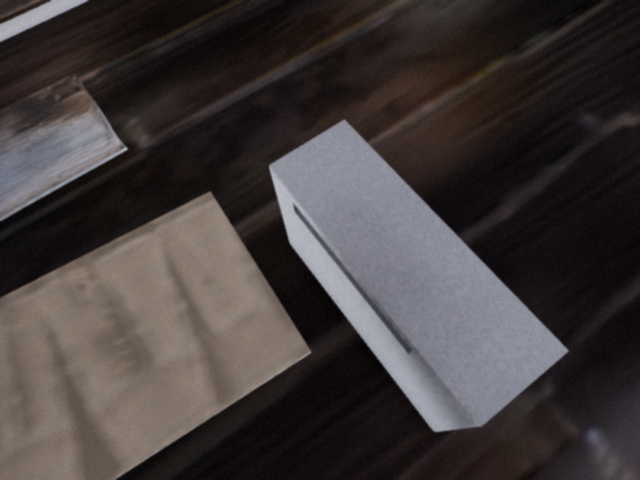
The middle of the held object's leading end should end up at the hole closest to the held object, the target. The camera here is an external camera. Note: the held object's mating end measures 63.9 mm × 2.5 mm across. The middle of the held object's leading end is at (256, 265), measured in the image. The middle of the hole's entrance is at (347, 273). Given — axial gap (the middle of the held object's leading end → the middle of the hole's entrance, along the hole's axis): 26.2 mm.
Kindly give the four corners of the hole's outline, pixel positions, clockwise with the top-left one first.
(292, 201), (411, 349), (408, 354), (294, 211)
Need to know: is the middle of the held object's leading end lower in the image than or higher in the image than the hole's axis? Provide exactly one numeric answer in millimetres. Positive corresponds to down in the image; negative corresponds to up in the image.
-19
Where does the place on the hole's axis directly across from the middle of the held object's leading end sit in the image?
(287, 315)
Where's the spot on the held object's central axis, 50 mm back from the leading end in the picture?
(102, 353)
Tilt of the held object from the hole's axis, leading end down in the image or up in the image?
down
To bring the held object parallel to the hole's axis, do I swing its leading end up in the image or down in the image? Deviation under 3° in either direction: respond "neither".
up
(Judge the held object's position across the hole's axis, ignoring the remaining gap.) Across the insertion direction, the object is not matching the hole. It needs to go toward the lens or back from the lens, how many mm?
Back from the lens, 17 mm.
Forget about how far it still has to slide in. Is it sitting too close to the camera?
Yes
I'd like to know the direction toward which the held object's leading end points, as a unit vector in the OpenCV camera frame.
[0.84, -0.49, 0.24]
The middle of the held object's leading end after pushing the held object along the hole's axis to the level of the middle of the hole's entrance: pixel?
(324, 220)
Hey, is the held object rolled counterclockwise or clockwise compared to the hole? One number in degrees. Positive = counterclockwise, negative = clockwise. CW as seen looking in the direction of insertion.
+1
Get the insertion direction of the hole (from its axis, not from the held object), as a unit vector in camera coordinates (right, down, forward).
[0.81, -0.54, 0.21]
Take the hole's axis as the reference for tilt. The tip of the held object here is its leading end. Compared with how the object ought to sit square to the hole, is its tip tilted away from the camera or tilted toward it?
Away from the camera
